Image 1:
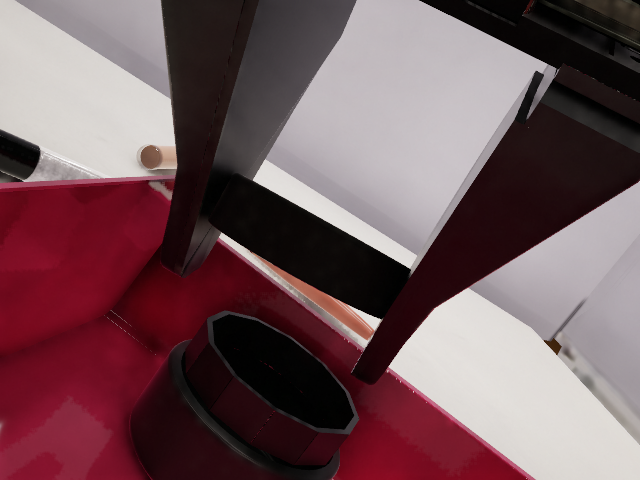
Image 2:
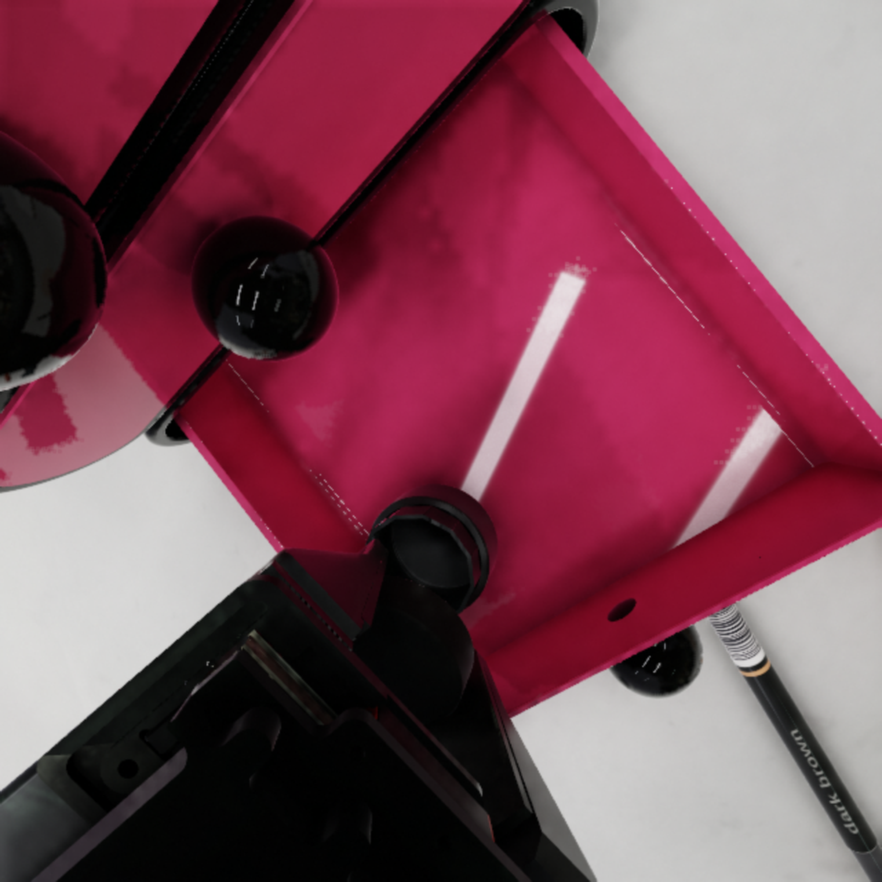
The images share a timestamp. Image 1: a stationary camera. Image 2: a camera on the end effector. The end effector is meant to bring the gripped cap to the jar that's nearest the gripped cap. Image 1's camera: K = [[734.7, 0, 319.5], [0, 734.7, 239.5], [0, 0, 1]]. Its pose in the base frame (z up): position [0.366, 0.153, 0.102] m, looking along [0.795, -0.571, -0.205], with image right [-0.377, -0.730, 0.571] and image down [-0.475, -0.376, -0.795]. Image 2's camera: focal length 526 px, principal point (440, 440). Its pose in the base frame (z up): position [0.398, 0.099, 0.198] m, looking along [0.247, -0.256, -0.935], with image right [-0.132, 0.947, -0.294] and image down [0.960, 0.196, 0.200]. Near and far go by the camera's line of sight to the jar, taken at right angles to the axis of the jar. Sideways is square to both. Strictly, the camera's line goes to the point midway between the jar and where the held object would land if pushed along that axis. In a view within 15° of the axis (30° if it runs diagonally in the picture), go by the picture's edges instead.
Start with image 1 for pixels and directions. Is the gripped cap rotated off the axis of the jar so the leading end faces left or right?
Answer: Right
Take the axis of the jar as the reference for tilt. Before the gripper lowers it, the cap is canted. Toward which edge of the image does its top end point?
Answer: Left
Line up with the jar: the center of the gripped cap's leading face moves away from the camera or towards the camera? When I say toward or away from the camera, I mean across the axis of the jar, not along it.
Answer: Towards
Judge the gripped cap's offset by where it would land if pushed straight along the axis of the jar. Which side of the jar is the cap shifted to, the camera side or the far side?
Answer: The far side, 8.2 mm.
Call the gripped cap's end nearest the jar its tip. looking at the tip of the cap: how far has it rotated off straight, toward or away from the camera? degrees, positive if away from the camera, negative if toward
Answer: -11°
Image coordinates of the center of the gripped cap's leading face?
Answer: (297, 270)
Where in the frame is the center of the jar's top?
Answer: (284, 369)
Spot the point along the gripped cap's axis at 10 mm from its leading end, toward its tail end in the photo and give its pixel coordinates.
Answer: (318, 233)
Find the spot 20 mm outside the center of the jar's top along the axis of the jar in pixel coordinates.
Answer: (335, 300)
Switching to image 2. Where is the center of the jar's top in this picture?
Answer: (416, 570)
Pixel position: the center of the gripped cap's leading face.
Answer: (402, 635)
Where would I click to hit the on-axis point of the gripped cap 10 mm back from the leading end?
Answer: (389, 659)
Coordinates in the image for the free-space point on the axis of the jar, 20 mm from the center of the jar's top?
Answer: (394, 598)
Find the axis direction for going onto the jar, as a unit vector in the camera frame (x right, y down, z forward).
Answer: [0.29, -0.20, 0.93]
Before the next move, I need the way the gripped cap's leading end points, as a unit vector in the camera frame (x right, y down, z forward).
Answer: [0.33, -0.40, 0.85]
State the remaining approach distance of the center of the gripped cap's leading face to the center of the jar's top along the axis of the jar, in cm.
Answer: 1.82 cm
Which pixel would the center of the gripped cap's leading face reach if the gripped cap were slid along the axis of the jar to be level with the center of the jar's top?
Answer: (421, 607)
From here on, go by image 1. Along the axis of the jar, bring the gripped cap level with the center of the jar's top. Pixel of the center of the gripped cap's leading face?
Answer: (254, 331)
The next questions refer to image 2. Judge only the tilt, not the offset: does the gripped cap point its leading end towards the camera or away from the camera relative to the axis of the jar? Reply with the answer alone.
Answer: Towards
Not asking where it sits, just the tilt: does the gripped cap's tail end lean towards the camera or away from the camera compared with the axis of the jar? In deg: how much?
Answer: Away, 12°
